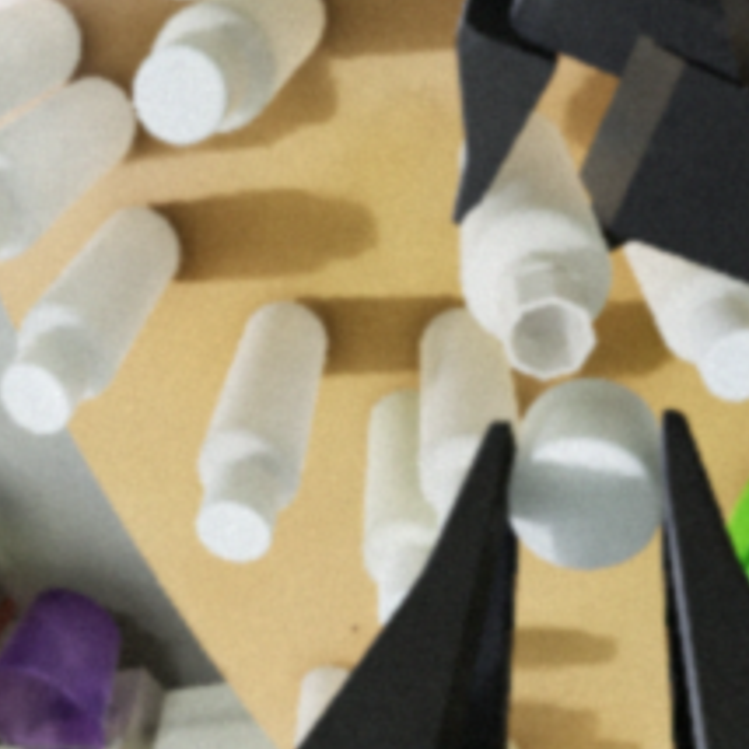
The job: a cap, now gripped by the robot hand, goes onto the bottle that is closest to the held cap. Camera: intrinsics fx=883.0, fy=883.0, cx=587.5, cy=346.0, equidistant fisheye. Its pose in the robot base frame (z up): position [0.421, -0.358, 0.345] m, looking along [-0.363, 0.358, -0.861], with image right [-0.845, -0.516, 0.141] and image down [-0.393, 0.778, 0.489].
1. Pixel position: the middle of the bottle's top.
(549, 339)
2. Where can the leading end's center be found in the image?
(590, 441)
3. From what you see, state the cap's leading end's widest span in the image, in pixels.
141
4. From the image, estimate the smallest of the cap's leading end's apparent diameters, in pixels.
124
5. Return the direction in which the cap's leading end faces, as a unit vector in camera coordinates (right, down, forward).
[0.04, -0.37, 0.93]
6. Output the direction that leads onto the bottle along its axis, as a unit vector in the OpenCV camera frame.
[-0.14, -0.49, 0.86]
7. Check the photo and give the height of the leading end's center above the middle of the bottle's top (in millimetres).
35
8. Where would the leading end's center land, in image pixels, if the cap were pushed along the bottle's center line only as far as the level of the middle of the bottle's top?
(566, 346)
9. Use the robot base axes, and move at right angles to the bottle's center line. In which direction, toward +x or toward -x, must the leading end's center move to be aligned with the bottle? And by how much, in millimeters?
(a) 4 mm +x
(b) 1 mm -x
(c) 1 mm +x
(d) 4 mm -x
a
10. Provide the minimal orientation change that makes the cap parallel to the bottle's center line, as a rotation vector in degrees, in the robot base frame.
[-1, -13, 0]
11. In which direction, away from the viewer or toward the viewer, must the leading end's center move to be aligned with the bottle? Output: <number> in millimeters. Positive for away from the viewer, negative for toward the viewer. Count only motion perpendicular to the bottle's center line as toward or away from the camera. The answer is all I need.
-3
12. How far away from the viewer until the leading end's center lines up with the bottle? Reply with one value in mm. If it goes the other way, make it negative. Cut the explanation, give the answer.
-3
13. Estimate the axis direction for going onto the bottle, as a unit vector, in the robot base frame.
[0.00, 0.00, -1.00]
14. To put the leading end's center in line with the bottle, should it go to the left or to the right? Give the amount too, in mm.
3 mm left
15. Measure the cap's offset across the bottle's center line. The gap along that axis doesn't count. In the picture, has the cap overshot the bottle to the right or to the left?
It has overshot to the right.
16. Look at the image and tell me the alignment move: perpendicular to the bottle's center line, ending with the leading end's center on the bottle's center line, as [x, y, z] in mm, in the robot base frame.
[4.1, 0.2, 0.0]
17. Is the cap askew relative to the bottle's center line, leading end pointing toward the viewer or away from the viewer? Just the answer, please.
Away
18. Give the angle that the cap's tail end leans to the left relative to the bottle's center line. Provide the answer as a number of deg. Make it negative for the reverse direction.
+9
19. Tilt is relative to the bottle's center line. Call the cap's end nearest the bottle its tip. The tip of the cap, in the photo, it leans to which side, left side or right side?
right
